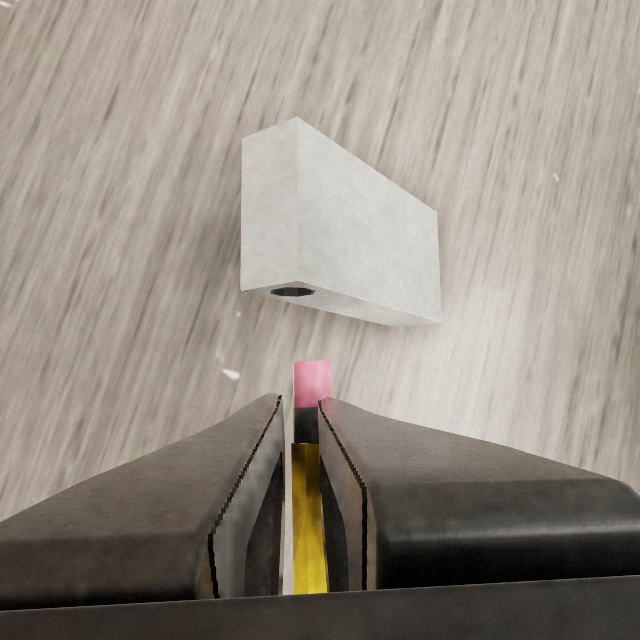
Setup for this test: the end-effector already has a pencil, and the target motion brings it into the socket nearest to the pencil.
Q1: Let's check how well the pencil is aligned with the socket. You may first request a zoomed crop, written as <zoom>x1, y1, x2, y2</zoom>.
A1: <zoom>170, 190, 470, 490</zoom>
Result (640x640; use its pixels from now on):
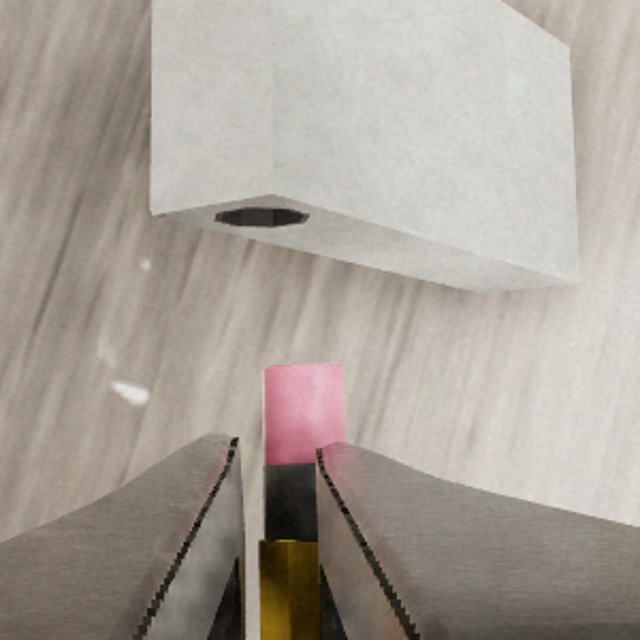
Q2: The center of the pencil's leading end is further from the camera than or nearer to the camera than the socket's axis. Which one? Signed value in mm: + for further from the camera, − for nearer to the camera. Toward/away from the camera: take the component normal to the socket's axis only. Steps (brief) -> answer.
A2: Leading end at (302, 366), socket at (261, 217)
Gap along the axis ≈ 16.3 mm
Pushed straight in, it lands at (300, 200)
Its miss has a component of 17.1 px nearer to the camera
Scale that way ≈ 2.12 px/mm
Offset = 17.1 / 2.12 = 8.1 mm
Answer: -8.1
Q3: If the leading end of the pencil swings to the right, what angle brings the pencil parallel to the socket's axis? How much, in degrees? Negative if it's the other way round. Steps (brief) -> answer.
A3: Leading end at (302, 366)
20 mm back along its center line: (307, 581)
If it were straight, that would be at (304, 581)
The difference has a component of 3.2 px to the right
At about 10.75 px/mm, that's 3.2 / 10.75 = 0.3 mm
Its back end leans asin(0.3 / 20) = 1° that way, so its leading end points to the left
Answer: +1
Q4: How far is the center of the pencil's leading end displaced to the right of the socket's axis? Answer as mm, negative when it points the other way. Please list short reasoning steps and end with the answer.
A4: Leading end at (302, 366), socket at (261, 217)
Gap along the axis ≈ 16.3 mm
Pushed straight in, it lands at (300, 200)
Its miss has a component of 38.8 px to the right
Scale that way ≈ 9.87 px/mm
Offset = 38.8 / 9.87 = 3.9 mm
Answer: +3.9
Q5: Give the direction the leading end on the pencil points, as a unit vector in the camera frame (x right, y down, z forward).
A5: [-0.03, -0.98, 0.17]
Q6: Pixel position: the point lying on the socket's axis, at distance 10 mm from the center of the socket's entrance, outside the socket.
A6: (262, 312)
